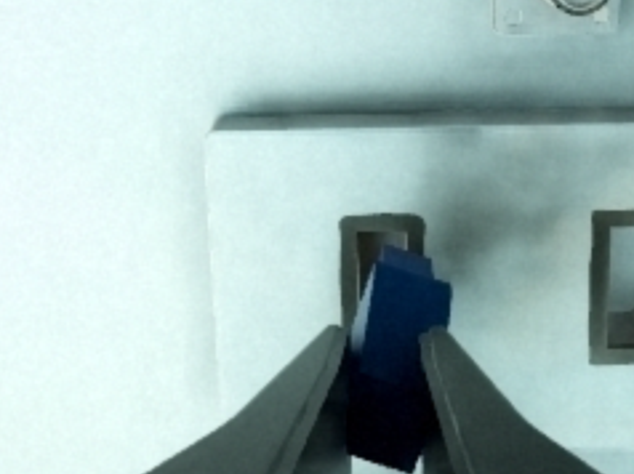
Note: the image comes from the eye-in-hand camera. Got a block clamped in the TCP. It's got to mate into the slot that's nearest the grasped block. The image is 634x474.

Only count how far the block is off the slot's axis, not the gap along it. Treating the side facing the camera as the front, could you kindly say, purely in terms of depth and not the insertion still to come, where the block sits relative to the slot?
In front of it

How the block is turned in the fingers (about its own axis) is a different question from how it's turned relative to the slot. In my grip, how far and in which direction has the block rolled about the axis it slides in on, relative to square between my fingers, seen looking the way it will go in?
18.7° clockwise

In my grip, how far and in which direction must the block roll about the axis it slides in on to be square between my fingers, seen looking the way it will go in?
18.7° counterclockwise

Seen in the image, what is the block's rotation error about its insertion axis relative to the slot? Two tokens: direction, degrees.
clockwise 18.7

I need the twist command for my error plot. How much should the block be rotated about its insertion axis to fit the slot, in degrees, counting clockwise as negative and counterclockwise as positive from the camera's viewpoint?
18.7°

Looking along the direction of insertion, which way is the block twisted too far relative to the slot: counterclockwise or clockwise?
clockwise
